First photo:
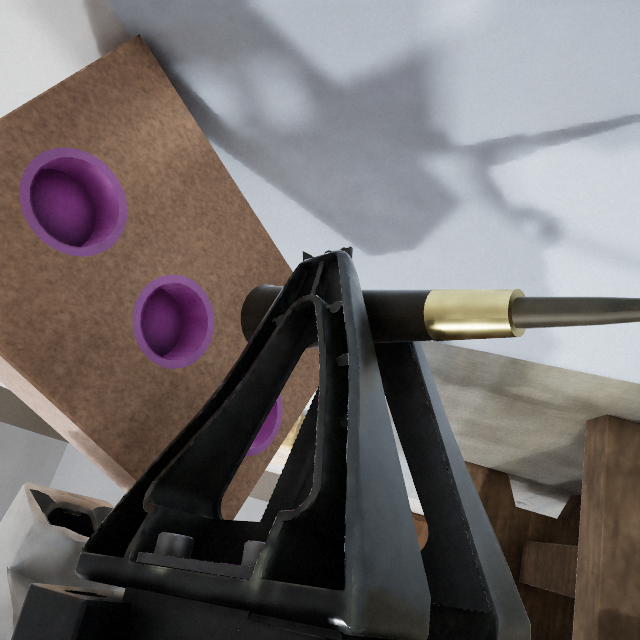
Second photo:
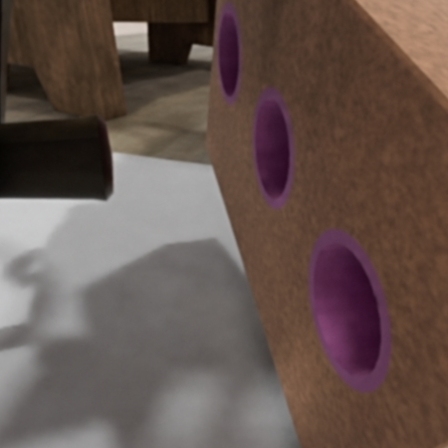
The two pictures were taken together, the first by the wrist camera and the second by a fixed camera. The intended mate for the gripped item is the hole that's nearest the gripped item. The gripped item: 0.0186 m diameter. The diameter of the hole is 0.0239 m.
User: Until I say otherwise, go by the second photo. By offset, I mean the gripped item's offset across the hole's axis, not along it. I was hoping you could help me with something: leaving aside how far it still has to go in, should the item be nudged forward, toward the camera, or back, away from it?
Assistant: forward

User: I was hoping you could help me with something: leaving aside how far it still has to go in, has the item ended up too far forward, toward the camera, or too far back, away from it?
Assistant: back

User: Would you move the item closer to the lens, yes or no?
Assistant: Yes
